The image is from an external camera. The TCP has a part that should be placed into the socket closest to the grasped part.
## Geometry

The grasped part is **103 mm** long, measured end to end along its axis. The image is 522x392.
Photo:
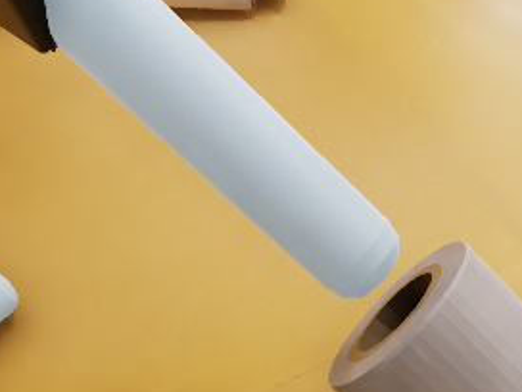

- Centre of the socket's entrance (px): (393, 311)
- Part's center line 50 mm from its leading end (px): (99, 14)
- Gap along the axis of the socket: 4 mm
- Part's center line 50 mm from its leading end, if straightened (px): (96, 3)
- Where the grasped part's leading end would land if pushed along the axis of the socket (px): (403, 299)
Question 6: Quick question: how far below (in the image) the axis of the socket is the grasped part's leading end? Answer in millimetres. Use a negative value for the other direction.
-2
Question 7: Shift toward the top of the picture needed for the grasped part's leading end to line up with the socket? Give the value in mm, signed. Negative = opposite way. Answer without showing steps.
-2
